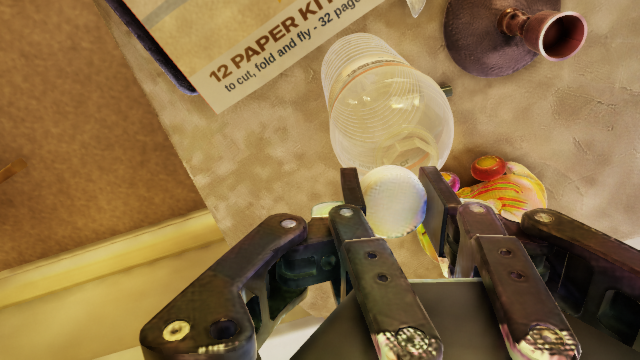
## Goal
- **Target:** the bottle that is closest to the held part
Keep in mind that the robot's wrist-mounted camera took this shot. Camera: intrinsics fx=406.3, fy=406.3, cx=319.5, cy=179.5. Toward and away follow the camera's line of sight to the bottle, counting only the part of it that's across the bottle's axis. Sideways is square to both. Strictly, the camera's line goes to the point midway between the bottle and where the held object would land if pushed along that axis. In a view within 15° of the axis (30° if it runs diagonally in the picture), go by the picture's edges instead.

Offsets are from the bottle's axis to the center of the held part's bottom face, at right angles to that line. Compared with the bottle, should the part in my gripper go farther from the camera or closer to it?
It should go closer to the camera.
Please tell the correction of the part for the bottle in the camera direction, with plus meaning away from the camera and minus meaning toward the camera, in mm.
-1.7 mm
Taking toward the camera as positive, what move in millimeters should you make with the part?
1.7 mm
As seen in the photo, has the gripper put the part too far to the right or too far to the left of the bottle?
It has put it too far to the left.
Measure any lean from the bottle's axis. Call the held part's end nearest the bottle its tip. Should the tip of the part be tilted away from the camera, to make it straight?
No
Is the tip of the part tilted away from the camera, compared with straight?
Yes
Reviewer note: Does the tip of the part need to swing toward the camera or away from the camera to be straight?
The tip needs to swing 8° toward the camera.
